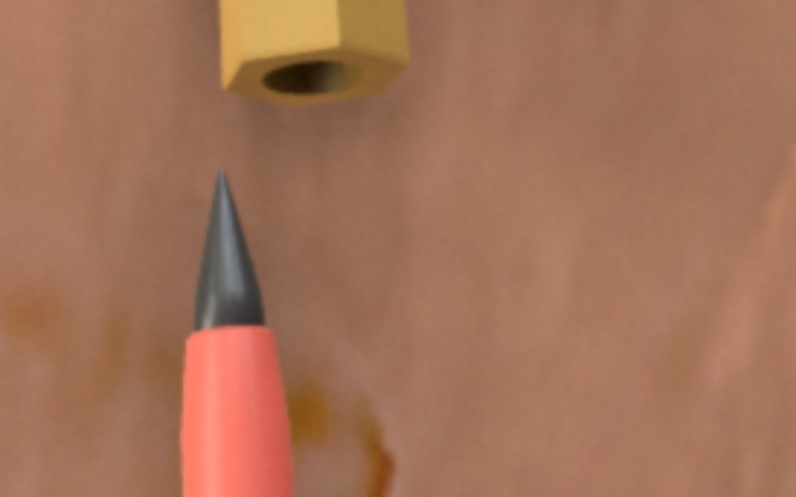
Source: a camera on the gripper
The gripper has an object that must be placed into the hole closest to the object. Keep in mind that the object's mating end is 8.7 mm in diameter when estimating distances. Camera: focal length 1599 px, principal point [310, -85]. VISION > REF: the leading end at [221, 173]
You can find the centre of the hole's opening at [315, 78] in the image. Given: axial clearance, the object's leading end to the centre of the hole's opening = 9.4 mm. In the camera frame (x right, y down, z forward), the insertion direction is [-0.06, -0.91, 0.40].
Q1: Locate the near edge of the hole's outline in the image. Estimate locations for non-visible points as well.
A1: [315, 61]
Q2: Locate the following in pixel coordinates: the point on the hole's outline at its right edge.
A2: [368, 75]
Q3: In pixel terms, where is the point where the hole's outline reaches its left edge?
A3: [261, 81]
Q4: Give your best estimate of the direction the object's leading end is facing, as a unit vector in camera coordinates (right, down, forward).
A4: [-0.08, -0.92, 0.39]
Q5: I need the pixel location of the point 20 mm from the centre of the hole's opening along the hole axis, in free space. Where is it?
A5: [328, 299]
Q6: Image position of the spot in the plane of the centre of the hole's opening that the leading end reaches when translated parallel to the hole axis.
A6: [217, 69]
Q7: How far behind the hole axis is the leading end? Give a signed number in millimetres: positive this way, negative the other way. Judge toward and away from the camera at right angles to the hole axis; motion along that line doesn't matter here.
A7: -4
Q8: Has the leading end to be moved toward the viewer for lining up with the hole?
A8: No
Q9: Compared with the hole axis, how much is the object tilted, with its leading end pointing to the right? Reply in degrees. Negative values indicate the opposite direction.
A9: -1
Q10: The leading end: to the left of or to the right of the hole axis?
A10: Left
